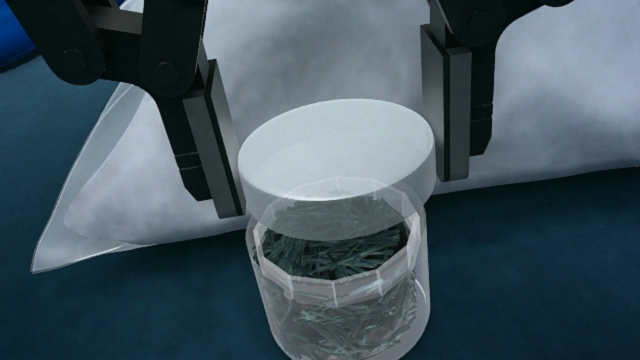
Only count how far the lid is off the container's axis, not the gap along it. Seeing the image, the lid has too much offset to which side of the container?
The right
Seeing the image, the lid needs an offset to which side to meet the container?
The left
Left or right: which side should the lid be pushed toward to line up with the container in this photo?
left
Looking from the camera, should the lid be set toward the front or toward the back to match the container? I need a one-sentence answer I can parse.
It should be set toward the front.
